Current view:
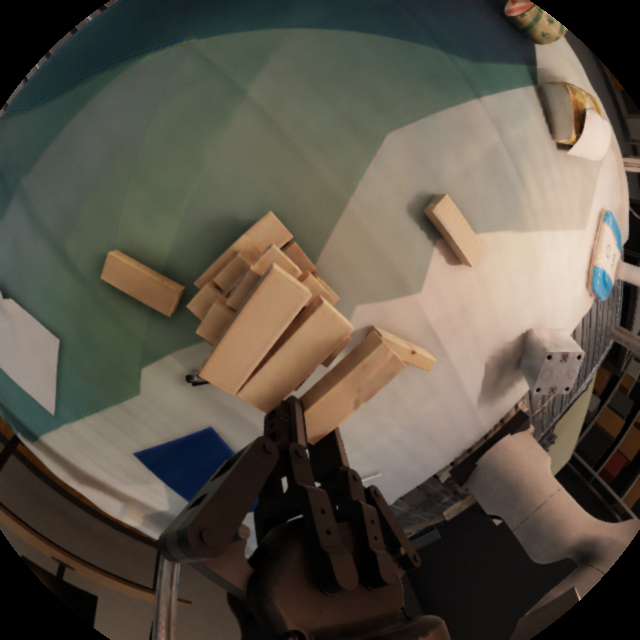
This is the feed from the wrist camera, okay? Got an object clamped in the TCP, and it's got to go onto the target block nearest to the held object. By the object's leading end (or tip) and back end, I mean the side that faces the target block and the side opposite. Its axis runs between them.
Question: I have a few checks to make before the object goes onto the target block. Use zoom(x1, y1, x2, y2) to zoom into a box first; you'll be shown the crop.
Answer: zoom(130, 180, 450, 500)
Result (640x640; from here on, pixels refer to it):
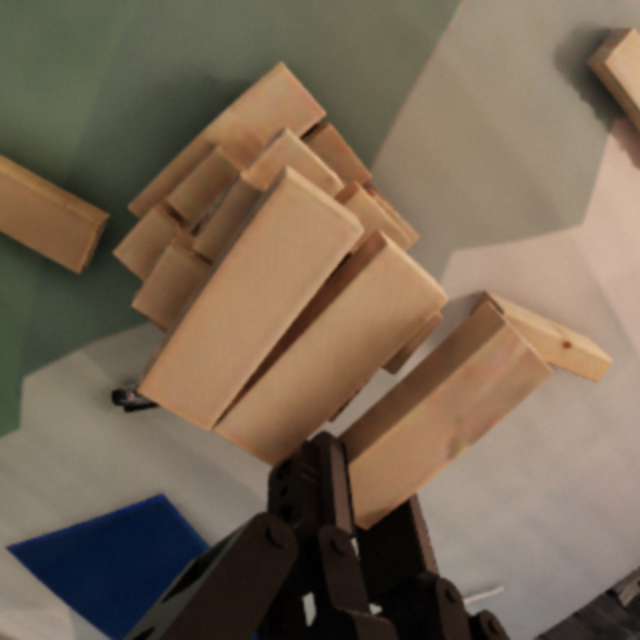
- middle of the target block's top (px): [325, 369]
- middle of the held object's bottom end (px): [417, 410]
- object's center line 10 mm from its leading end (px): [426, 430]
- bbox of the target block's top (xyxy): [208, 240, 452, 471]
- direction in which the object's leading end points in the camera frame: [-0.19, -0.37, 0.91]
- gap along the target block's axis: 1.0 mm
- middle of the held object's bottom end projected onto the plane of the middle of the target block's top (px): [416, 408]
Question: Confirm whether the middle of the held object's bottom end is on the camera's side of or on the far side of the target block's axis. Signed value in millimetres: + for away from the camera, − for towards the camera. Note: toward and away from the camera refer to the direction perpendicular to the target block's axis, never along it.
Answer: 23.0
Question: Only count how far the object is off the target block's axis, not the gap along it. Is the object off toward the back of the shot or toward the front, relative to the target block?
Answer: Toward the back
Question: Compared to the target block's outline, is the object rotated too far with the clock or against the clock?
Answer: with
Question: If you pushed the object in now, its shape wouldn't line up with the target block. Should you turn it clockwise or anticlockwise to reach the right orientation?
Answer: Turn it anticlockwise.
